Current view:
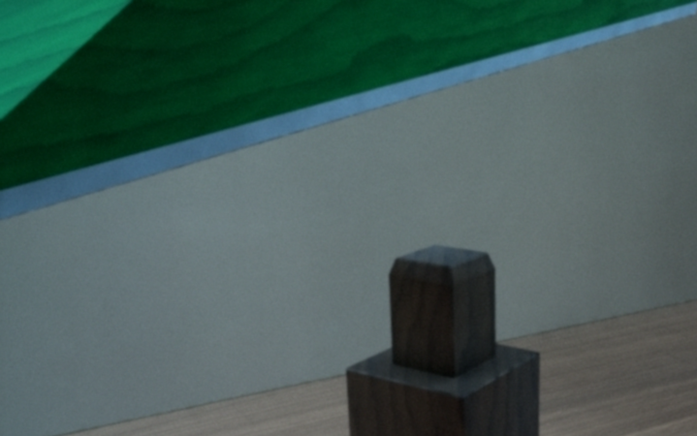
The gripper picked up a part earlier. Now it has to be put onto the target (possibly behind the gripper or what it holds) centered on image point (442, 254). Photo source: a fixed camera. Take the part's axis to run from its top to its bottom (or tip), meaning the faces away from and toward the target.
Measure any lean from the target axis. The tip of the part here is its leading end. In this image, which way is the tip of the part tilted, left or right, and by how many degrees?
Left, 6 degrees

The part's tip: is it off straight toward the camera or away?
Away, by 12°.

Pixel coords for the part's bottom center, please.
(428, 56)

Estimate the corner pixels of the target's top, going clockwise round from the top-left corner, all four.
(393, 257), (435, 243), (490, 252), (449, 266)

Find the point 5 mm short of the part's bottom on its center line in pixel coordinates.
(431, 25)

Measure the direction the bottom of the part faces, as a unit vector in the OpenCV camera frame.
[-0.12, 0.87, 0.47]

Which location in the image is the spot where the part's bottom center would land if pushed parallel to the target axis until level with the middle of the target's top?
(433, 255)

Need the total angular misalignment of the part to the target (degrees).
13 degrees
